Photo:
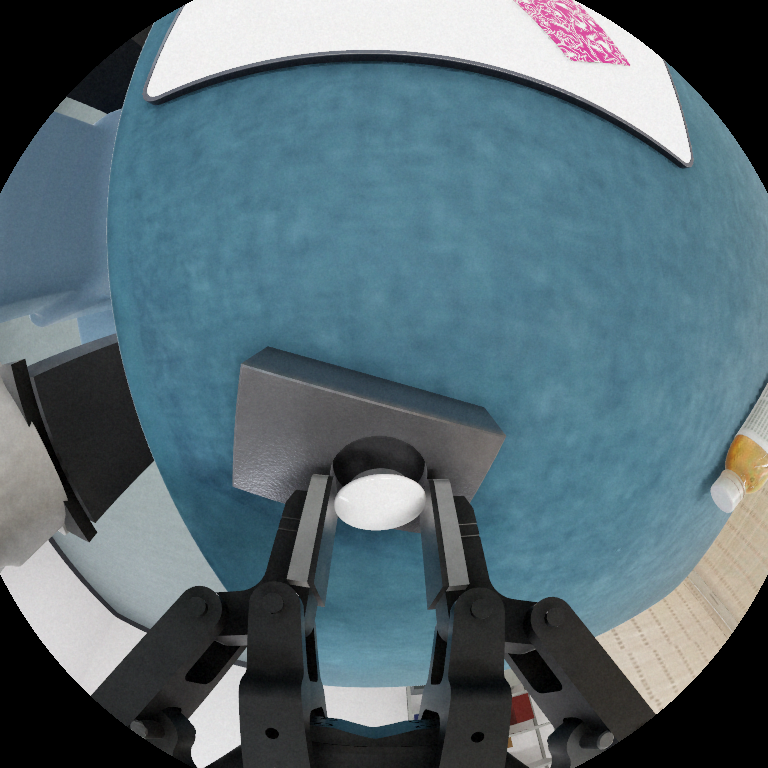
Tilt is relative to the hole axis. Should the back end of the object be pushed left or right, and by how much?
Left, 4°
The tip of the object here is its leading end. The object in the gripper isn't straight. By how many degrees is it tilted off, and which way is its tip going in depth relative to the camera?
11°, tip toward the camera
